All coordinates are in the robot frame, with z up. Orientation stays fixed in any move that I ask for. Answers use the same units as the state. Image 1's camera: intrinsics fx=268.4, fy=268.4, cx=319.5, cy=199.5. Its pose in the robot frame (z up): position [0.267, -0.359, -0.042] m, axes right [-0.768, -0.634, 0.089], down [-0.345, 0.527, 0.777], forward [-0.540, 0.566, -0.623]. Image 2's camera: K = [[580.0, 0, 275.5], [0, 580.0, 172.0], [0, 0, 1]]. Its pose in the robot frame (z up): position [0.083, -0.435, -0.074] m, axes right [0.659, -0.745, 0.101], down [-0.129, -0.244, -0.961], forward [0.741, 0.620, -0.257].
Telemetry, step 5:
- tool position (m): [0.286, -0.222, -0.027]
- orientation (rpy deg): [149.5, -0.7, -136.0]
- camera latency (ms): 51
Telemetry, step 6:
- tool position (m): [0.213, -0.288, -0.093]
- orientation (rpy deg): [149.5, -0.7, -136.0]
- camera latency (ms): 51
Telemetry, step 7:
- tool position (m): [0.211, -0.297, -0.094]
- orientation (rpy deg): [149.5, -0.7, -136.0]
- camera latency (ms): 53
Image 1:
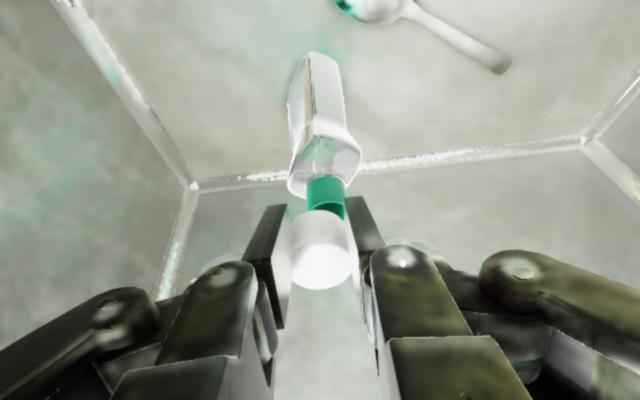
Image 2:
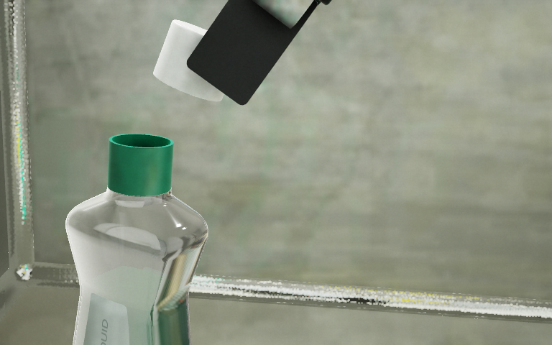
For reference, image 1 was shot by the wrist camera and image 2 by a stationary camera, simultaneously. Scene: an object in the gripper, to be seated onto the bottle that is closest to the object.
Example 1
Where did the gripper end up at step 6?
[0.213, -0.288, -0.093]
